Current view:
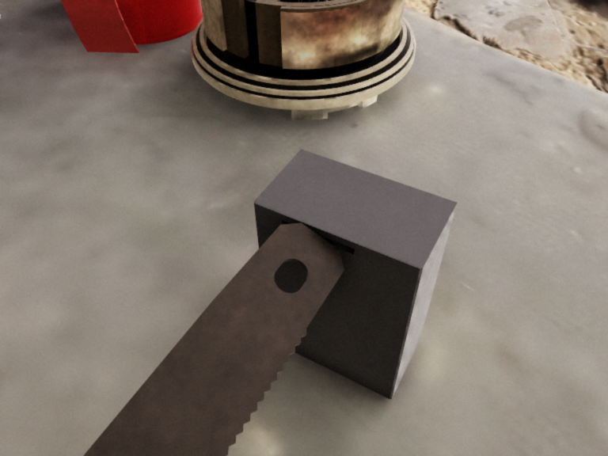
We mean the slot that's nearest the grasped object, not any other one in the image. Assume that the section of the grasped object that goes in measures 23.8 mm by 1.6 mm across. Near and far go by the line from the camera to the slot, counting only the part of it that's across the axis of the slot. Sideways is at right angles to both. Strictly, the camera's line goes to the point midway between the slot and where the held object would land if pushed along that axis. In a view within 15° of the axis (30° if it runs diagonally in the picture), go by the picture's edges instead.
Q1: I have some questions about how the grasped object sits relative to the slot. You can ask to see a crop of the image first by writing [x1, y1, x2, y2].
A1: [180, 186, 450, 456]
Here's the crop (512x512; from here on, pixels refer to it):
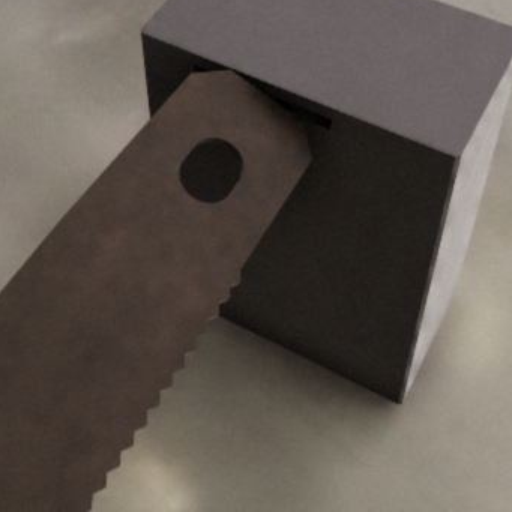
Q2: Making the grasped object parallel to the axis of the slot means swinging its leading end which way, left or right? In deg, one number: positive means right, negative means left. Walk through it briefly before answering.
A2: Leading end at [264, 98]
50 mm back along its center line: [79, 348]
If it were straight, that would be at [81, 348]
The difference has a component of 1.6 px left
At about 7.78 px/mm, that's 1.6 / 7.78 = 0.2 mm
Its rear end leans asin(0.2 / 50) = 0° that way
Answer: 0
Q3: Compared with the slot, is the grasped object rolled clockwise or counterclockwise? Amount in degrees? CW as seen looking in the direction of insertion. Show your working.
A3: Across its leading end, its midline runs from [222, 67] to [308, 129]
Matched to the slot, that would run from [219, 79] to [312, 117]
So it's rolled about 22° clockwise
Answer: 22° clockwise
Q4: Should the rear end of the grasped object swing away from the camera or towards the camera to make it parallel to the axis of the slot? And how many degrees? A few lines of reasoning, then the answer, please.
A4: If it were straight, the grasped object would be seen about 53° from end-on
It's seen about 53° from end-on
Its rear end leans 53 - 53 = 0°
Answer: 0°
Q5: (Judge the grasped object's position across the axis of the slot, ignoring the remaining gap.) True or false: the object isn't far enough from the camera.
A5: True
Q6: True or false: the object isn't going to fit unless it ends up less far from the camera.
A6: False
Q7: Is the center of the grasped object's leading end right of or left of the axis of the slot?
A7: Right
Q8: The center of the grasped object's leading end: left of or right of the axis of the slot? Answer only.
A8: Right
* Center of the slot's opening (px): [260, 96]
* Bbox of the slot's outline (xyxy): [193, 64, 331, 130]
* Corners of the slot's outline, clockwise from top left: [193, 64], [331, 119], [330, 130], [194, 75]
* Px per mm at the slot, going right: 6.3
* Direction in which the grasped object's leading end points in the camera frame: [0.49, -0.63, 0.60]
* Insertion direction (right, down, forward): [0.49, -0.63, 0.60]
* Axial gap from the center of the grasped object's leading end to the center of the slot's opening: 0.3 mm
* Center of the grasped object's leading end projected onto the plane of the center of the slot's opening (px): [266, 96]
